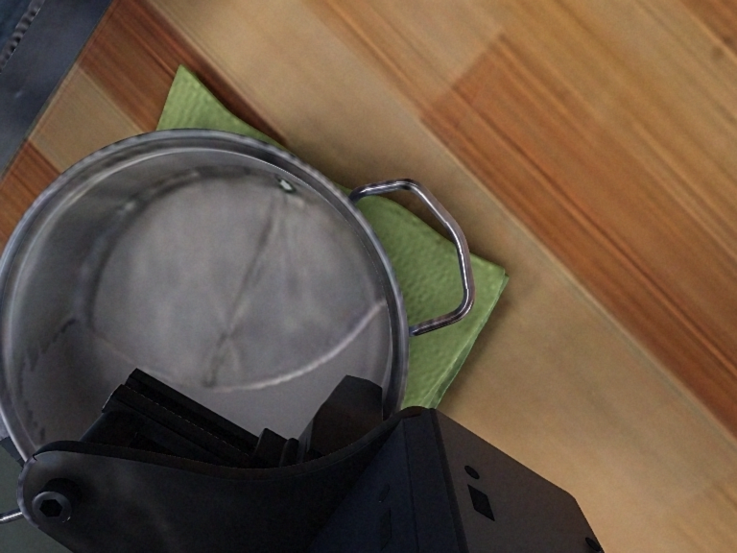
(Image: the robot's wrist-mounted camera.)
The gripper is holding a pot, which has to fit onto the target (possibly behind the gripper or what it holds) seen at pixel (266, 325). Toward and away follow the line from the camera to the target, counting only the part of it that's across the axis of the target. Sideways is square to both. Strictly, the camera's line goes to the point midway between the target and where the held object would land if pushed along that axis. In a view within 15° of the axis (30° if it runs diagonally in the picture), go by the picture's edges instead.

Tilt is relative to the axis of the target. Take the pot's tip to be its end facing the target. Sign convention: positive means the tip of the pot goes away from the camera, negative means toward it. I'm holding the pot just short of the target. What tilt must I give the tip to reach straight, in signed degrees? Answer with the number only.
-14
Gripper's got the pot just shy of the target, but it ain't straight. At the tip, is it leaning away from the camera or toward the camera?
Away
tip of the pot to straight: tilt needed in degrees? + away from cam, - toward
-14°
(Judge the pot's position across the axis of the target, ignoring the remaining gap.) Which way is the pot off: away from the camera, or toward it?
away
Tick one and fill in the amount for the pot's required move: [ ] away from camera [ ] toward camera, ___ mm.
Toward camera, 2 mm
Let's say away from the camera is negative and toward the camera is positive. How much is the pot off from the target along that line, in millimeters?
-2 mm
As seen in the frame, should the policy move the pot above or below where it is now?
Below
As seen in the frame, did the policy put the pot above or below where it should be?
Above
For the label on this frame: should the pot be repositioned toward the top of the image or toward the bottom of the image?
Bottom
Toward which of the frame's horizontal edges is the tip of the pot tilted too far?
Toward the bottom edge
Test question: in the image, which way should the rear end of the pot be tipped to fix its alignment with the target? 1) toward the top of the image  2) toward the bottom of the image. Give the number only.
2
